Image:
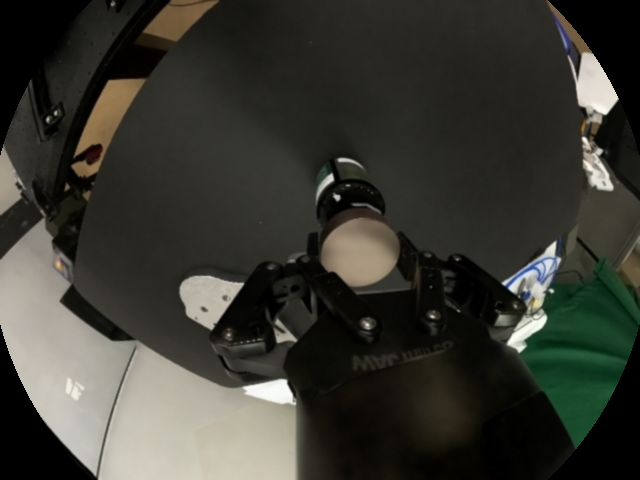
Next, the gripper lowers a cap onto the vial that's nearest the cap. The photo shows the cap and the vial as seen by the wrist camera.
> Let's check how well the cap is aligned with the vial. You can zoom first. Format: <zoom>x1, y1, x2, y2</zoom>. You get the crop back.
<zoom>280, 160, 410, 290</zoom>
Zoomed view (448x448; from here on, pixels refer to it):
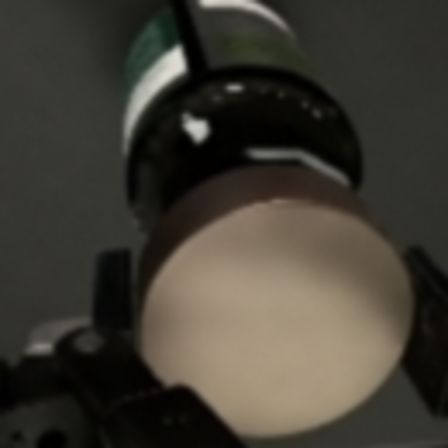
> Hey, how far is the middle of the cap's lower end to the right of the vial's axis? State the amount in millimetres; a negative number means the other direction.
-2.7
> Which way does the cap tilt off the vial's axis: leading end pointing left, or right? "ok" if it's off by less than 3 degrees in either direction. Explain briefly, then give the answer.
Leading end at (265, 283)
10 mm back along its center line: (273, 309)
If it were straight, that would be at (273, 312)
The difference has a component of 1.0 px right
At about 5.0 px/mm, that's 1.0 / 5.0 = 0.2 mm
Its back end leans asin(0.2 / 10) = 1° that way, so its leading end points left
Answer: ok
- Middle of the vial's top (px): (265, 240)
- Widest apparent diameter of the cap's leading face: 256 px
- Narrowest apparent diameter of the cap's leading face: 217 px
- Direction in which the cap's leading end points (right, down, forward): [-0.03, -0.50, 0.86]
